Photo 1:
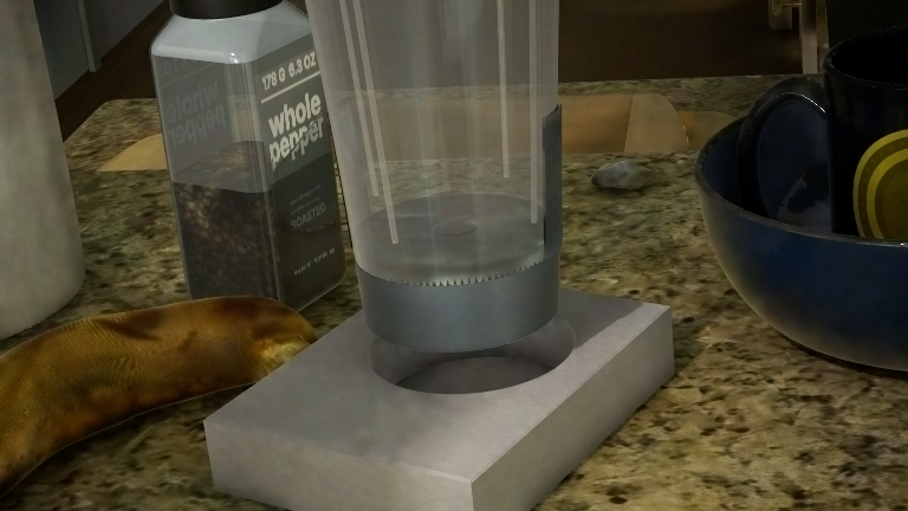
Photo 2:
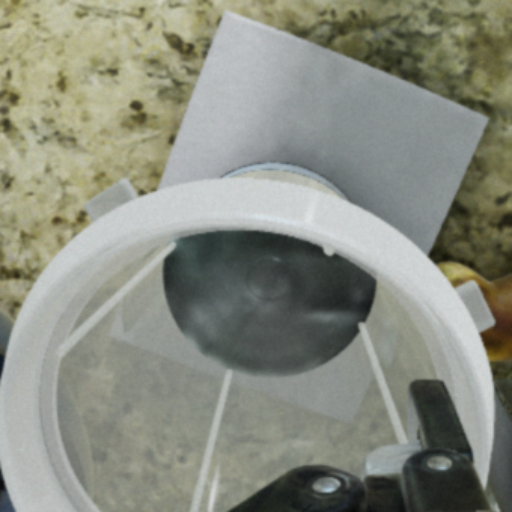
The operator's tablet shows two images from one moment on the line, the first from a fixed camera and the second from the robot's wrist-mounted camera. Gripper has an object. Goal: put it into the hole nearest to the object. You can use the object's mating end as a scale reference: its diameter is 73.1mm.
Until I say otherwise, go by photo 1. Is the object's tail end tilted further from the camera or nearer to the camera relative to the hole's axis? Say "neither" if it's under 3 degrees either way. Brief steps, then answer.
If it were straight, the object would be seen about 65° from end-on
It's seen about 66° from end-on
Its tail end leans 66 - 65 = 1° further from the camera, so its leading end points nearer to the camera
Final answer: neither
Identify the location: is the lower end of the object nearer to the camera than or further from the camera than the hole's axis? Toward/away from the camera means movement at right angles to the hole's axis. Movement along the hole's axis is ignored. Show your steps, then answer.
Photo 1: leading end at [462, 311], hole at [471, 345]
Photo 2: leading end at [273, 254], hole at [272, 256]
Let g be the gap along the axis, d the offset away from photo 1's camera, and s the offset to the right in photo 1
s ≈ -1.8 mm
In photo 1 it looks 12.3 mm out along the axis: 0.9 g + 0.43 d = 12.3
In photo 2 it looks -0.8 mm out along the axis: 0.24 g + 0.9 d + 0.36 s = -0.8
Solving: g = 15.8 mm, d = -4.4 mm
Final answer: Nearer
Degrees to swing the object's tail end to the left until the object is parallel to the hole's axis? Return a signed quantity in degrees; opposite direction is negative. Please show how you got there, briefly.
Leading end at [462, 311]
50 mm back along its center line: [450, 181]
If it were straight, that would be at [449, 182]
The difference has a component of 1.2 px to the right
At about 2.86 px/mm, that's 1.2 / 2.86 = 0.4 mm
Its tail end leans asin(0.4 / 50) = 0° that way
Final answer: 0
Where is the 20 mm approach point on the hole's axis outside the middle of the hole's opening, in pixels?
[466, 295]
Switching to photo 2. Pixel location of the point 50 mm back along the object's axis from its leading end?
[266, 294]
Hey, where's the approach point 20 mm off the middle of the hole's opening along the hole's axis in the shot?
[270, 269]
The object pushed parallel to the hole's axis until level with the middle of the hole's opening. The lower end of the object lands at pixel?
[274, 245]
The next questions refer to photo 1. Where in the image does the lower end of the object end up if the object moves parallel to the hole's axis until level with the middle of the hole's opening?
[467, 351]
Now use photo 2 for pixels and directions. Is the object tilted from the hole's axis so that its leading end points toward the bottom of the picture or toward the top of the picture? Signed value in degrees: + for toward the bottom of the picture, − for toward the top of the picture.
-1
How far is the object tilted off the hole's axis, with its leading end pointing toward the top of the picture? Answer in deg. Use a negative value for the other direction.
1
